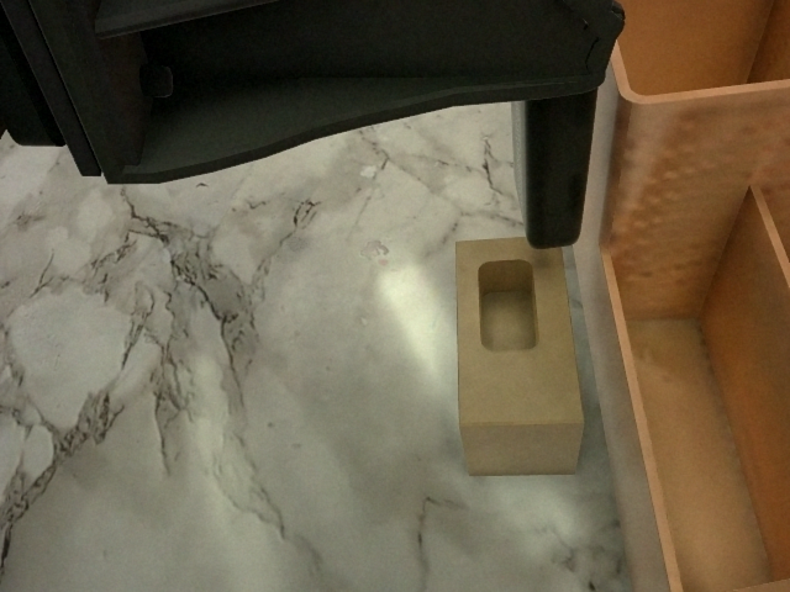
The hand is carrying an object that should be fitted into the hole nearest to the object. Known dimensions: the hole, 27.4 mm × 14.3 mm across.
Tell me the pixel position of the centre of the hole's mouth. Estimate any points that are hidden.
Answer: (507, 303)
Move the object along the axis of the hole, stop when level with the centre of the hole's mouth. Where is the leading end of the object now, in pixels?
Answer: (544, 255)
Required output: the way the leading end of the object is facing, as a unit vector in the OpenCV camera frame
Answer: [0.16, 0.56, 0.81]
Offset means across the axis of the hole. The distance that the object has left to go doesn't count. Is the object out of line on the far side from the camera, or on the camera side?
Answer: On the far side from the camera, 15.0 mm.
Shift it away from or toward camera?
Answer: Toward
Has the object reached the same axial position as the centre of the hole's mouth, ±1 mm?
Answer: no
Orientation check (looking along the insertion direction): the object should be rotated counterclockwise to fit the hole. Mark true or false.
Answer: False
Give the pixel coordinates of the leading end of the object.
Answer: (545, 212)
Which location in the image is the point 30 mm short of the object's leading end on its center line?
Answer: (548, 116)
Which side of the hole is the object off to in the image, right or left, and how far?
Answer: Right, 9.3 mm
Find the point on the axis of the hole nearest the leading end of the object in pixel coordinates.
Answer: (505, 262)
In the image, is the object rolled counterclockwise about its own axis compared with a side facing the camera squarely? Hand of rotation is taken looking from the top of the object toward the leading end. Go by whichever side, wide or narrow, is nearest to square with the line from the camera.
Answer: yes
